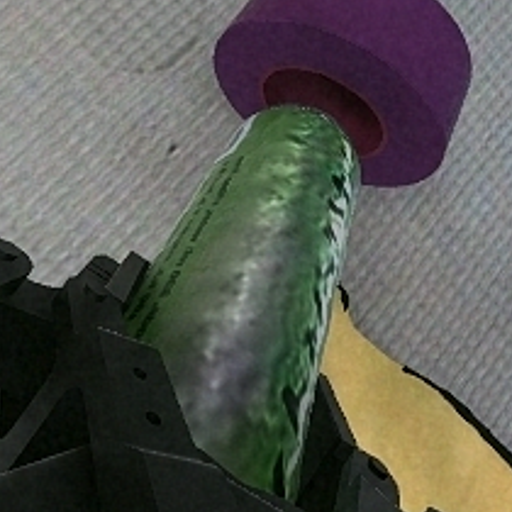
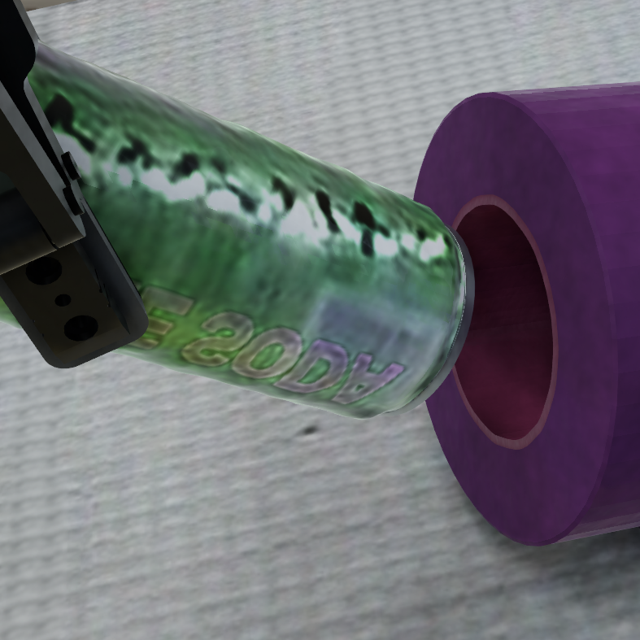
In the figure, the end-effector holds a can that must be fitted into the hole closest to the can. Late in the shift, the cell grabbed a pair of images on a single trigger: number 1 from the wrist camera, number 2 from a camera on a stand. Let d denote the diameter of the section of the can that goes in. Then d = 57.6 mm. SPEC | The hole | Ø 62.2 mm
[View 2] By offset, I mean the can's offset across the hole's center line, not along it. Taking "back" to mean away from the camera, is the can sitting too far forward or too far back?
too far forward
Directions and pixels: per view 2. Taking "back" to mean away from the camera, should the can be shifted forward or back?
back
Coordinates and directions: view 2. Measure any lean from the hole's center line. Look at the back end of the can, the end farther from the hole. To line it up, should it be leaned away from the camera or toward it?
Away
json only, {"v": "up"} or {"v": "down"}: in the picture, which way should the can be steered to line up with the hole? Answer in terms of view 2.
{"v": "down"}
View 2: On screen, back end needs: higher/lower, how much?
Lower, 21°
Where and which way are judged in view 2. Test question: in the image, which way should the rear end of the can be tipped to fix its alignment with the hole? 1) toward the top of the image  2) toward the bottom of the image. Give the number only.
2
